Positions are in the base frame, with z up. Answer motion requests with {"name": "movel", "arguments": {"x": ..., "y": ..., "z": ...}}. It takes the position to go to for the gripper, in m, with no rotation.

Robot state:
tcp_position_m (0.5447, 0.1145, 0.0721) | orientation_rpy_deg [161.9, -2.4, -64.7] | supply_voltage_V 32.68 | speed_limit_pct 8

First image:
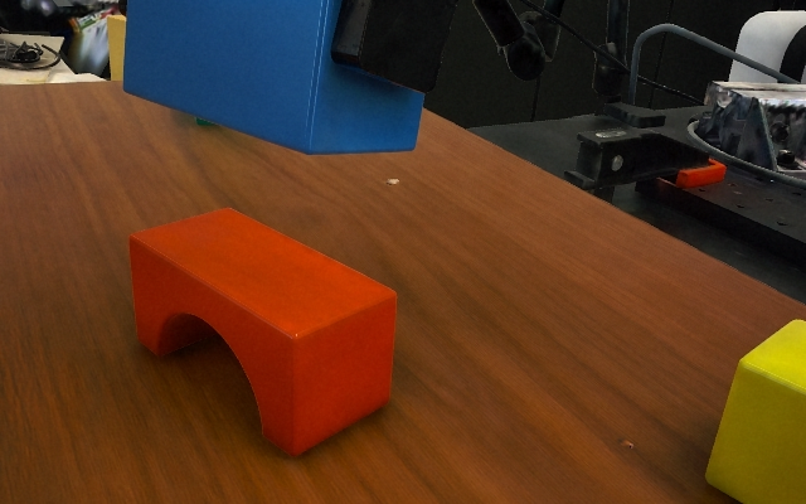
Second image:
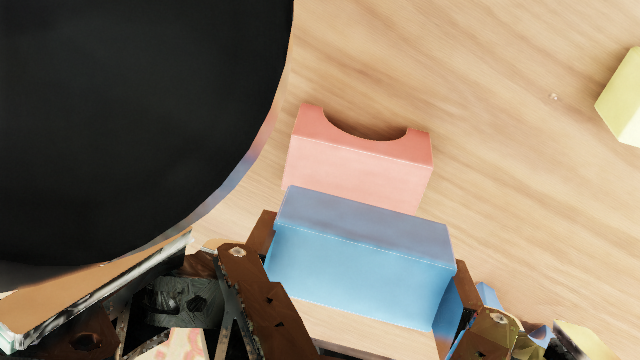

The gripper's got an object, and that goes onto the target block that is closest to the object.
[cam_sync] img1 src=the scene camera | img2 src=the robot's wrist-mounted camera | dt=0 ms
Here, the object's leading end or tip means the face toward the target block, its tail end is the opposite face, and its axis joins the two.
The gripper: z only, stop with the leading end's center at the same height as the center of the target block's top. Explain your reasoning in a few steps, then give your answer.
Now at (0.5447, 0.1145, 0.0721)
Move by (0.0000, 0.0000, -0.0331)
x: 0.5447 + 0.0000 = 0.5447
y: 0.1145 + 0.0000 = 0.1145
z: 0.0721 - 0.0331 = 0.0390
Final answer: {"name": "movel", "arguments": {"x": 0.5447, "y": 0.1145, "z": 0.0390}}
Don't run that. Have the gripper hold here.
{"name": "movel", "arguments": {"x": 0.5447, "y": 0.1145, "z": 0.0721}}
